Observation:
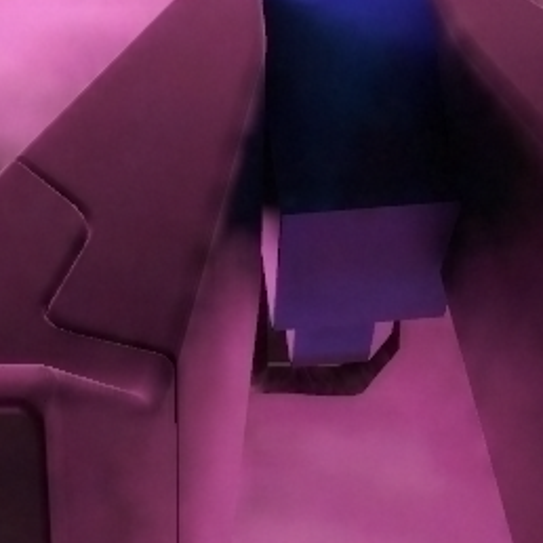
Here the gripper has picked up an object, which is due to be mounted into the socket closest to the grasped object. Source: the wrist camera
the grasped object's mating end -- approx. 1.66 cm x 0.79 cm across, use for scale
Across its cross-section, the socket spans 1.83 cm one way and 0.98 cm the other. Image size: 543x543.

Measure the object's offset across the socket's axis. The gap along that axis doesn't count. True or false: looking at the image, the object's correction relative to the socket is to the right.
True

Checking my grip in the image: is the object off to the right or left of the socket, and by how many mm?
Left, 0.8 mm

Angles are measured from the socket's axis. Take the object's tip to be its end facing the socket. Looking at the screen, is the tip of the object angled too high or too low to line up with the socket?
Too low

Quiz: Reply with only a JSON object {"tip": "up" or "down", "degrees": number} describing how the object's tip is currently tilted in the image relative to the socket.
{"tip": "down", "degrees": 27}

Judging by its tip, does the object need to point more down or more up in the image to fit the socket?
up

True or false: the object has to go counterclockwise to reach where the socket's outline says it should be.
False.

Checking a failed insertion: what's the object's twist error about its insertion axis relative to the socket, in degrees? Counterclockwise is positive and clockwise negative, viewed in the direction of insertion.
5°

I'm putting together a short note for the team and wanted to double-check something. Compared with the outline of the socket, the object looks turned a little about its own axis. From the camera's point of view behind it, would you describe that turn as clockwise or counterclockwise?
Counterclockwise
